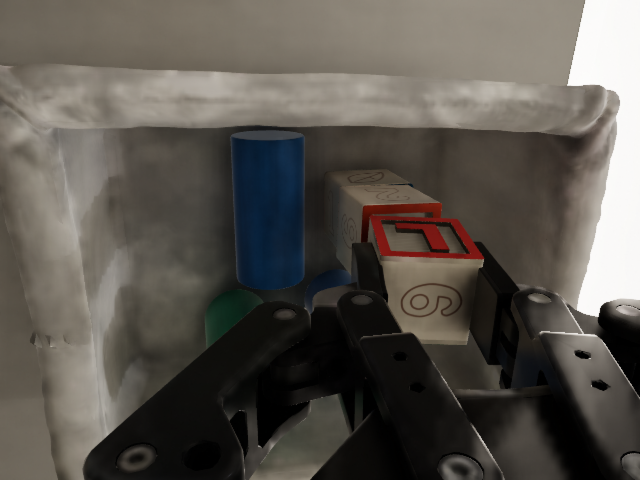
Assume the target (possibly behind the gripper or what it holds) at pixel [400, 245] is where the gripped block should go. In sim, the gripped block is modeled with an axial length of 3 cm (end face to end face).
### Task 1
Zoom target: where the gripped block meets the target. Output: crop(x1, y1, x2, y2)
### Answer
crop(300, 130, 510, 340)
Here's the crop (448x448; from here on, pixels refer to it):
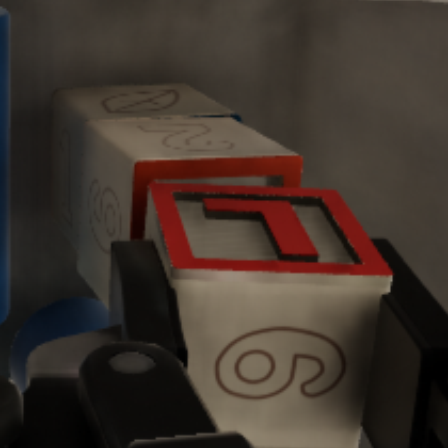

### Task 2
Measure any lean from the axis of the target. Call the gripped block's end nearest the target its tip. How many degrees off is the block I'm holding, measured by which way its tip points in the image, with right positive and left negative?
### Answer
13°

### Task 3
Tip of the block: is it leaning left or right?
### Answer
Right.

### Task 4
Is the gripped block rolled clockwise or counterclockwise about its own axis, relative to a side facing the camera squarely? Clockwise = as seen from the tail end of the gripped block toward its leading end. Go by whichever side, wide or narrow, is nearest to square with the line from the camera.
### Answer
Clockwise

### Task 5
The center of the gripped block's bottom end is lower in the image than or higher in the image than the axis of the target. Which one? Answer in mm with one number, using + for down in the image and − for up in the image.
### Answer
+1.9

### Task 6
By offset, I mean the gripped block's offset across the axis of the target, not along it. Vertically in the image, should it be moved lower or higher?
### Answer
Higher

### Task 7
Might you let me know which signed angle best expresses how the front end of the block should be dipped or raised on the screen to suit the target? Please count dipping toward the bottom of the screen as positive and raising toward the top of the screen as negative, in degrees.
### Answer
+6°

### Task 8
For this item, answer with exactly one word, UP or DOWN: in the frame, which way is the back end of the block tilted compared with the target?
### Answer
DOWN

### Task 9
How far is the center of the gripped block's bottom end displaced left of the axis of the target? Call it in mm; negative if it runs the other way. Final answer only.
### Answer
-0.5

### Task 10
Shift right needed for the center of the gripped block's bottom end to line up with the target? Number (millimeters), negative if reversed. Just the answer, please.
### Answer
-0.5

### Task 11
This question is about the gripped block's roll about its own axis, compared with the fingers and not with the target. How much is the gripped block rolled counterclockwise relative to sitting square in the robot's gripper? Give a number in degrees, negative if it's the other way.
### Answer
-3
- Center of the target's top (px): (213, 245)
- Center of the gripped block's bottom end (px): (231, 270)
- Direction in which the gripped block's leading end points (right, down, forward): [-0.01, -0.42, 0.91]
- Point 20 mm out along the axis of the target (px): (264, 290)
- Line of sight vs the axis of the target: 30°
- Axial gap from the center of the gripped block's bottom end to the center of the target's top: 6.6 mm
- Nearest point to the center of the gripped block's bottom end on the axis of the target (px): (229, 259)
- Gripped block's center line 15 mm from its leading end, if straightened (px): (270, 305)
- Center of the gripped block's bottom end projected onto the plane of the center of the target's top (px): (215, 256)
